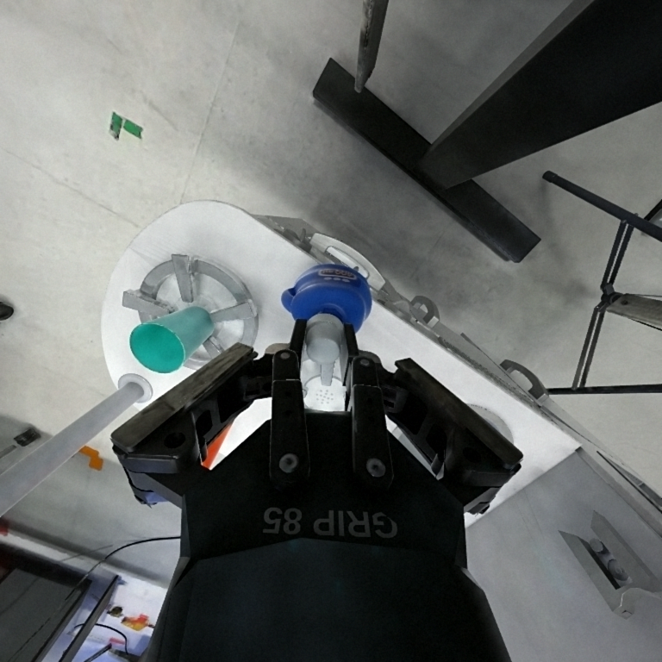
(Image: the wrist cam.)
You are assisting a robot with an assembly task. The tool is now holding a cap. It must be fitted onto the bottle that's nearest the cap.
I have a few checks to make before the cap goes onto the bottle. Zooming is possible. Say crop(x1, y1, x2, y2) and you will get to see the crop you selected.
crop(280, 300, 380, 400)
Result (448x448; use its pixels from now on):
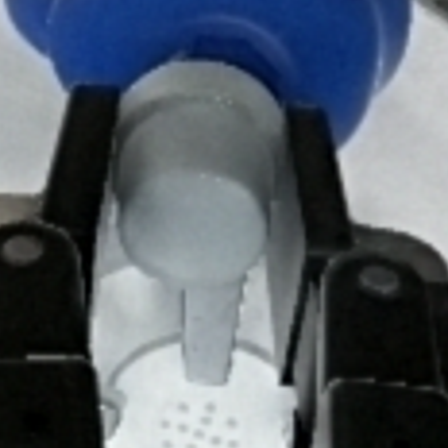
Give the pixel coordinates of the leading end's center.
[198, 135]
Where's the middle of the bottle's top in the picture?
[216, 111]
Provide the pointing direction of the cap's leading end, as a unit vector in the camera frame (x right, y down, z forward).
[0.02, -0.53, 0.85]
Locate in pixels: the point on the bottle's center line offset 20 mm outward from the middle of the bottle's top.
[206, 164]
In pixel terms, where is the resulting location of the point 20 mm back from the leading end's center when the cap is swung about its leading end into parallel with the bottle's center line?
[186, 193]
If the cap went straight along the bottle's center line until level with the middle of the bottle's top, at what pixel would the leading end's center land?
[203, 113]
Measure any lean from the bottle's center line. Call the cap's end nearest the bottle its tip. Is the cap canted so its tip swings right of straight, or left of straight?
Left
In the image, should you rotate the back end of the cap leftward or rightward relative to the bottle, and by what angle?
Leftward, 4°
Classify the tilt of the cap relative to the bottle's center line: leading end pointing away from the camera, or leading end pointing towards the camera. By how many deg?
Towards, 9°
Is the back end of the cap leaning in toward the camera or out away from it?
away
